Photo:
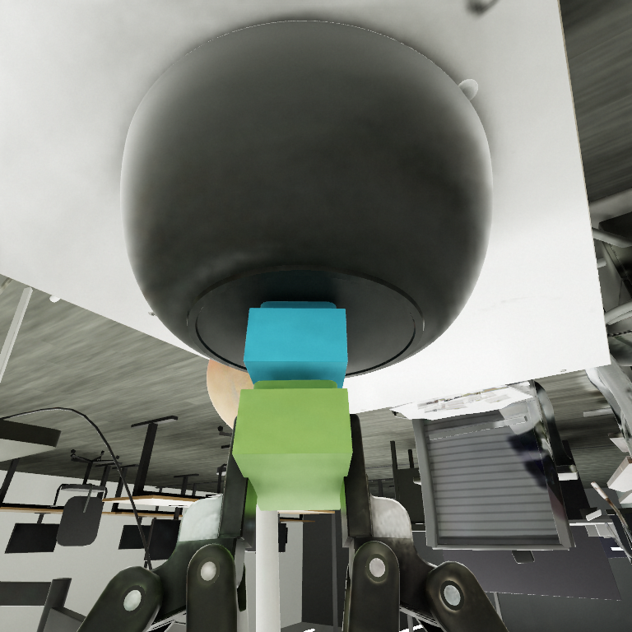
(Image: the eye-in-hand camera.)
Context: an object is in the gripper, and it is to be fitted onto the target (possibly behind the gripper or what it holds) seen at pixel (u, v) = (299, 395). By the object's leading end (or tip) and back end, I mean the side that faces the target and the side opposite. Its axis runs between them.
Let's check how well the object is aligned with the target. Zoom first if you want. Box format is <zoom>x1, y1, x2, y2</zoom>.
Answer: <zoom>150, 330, 390, 570</zoom>
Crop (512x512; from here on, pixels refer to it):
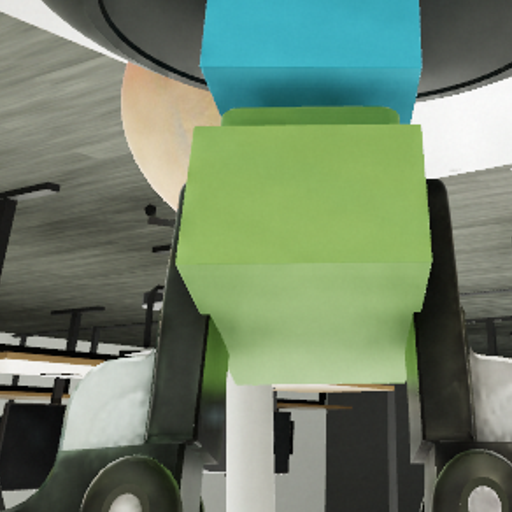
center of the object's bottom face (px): (316, 190)
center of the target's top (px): (319, 139)
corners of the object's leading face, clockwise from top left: (218, 106), (400, 104), (387, 250), (256, 252)
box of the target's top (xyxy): [197, 66, 423, 188]
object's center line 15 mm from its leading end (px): (315, 277)
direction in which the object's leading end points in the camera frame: [-0.01, -0.77, 0.64]
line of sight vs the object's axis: 66 degrees
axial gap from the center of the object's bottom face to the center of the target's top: 9 mm
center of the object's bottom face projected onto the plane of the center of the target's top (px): (318, 143)
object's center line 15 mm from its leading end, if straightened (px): (314, 281)
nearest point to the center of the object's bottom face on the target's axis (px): (317, 187)
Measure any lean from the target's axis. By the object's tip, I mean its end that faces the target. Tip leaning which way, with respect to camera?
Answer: Away from the camera.
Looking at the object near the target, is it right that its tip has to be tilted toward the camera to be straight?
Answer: Yes
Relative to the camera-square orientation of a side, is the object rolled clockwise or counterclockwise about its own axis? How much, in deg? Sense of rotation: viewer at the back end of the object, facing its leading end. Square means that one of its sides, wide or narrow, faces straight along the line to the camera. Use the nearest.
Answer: counterclockwise, 3 degrees
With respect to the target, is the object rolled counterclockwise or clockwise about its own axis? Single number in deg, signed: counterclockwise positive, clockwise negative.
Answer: 0
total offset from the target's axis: 2 mm
